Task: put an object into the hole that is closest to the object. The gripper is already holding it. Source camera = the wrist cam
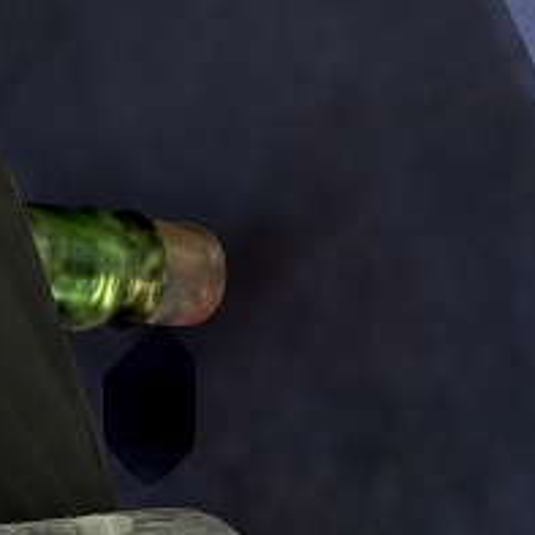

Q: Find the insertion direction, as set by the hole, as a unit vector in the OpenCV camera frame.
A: [0.80, 0.06, 0.60]
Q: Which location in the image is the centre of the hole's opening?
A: (148, 401)
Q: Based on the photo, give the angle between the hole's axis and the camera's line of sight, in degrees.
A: 52°
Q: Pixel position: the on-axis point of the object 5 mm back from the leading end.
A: (135, 270)
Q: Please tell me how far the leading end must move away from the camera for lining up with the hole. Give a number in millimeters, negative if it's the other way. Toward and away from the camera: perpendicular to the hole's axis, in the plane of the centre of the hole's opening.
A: +8.2
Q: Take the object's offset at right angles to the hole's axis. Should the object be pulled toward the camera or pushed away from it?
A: pushed
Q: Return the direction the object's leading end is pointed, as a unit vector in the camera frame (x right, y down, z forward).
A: [0.79, 0.06, 0.61]
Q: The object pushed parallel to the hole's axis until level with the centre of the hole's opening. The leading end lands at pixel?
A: (235, 278)
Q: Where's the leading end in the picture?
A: (199, 275)
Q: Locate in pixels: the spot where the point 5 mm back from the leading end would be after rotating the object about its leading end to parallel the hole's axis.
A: (134, 270)
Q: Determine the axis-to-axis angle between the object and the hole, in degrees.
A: 1°
